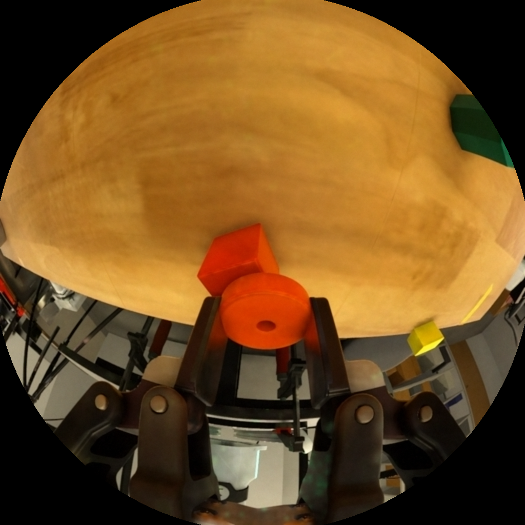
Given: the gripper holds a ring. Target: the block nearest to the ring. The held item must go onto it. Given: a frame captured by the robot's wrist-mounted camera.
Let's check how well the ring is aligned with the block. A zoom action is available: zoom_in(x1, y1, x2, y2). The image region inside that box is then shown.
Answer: zoom_in(160, 180, 370, 390)
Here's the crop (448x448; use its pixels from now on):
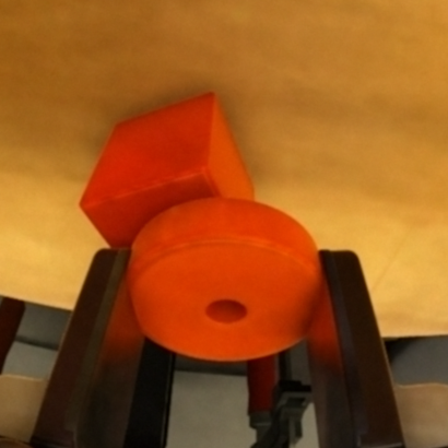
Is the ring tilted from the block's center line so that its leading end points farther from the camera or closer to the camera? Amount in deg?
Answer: farther, 3°
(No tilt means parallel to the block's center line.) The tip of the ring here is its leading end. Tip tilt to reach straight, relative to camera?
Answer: 3° toward the camera.
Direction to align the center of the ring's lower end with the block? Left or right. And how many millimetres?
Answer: left, 11 mm
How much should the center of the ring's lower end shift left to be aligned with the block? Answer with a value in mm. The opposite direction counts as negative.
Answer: 11
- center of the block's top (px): x=172, y=245
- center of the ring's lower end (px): x=225, y=270
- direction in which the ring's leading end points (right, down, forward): [0.04, -0.56, 0.83]
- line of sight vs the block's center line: 48°
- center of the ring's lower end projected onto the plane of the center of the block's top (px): x=225, y=248
